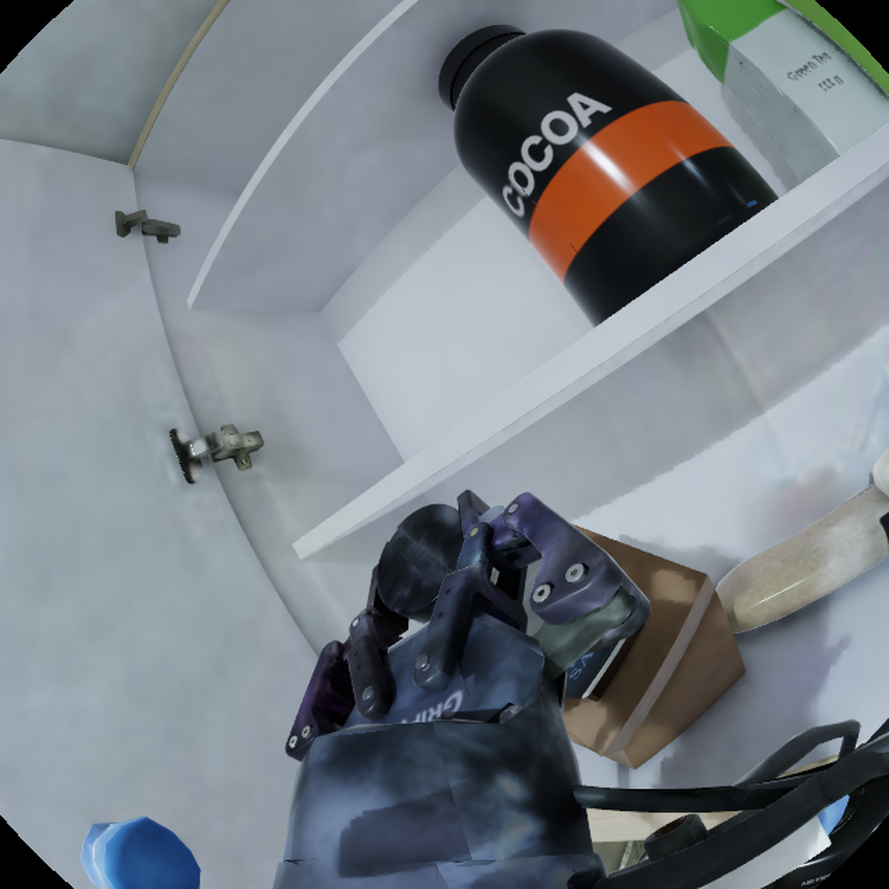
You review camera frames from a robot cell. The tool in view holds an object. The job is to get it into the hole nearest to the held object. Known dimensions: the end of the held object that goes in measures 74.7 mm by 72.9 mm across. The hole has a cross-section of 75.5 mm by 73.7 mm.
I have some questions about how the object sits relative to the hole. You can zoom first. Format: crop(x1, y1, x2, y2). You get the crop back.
crop(310, 429, 770, 889)
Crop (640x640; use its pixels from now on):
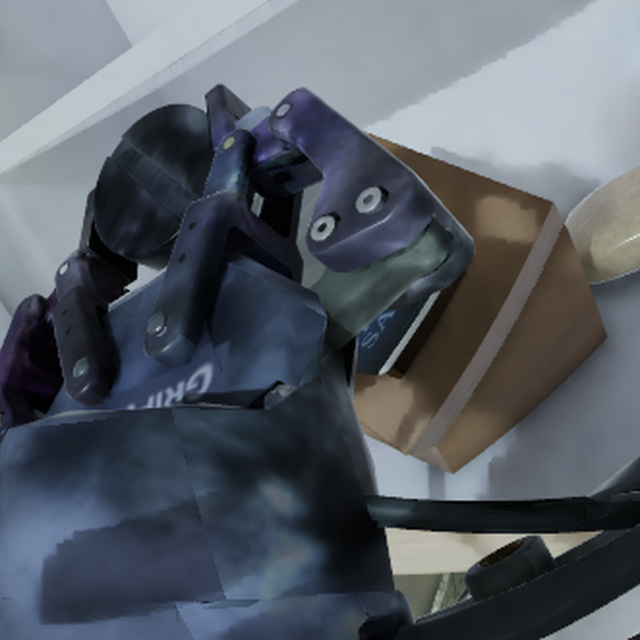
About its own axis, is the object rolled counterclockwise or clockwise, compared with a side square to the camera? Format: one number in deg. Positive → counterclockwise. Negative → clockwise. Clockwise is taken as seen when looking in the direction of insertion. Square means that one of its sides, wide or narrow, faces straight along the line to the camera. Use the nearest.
-5.1
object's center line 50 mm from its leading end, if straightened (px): (326, 272)
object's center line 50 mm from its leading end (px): (329, 266)
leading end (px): (371, 287)
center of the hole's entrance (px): (382, 290)
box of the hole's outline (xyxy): [301, 206, 473, 383]
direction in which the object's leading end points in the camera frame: [0.65, 0.56, 0.52]
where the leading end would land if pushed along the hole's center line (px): (376, 289)
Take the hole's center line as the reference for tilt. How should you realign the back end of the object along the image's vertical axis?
Tilt it down
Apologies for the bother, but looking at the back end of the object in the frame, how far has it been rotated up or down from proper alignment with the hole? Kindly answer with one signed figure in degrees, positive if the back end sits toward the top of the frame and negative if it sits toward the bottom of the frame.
+3.4°
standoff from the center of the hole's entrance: 5.8 mm
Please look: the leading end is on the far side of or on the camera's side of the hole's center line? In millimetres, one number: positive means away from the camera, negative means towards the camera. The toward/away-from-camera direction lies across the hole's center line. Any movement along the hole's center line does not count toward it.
4.3
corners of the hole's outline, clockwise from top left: (365, 206), (473, 258), (399, 383), (301, 314)
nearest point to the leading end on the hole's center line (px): (378, 289)
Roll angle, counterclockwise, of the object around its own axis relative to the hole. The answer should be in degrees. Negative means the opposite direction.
-0.9
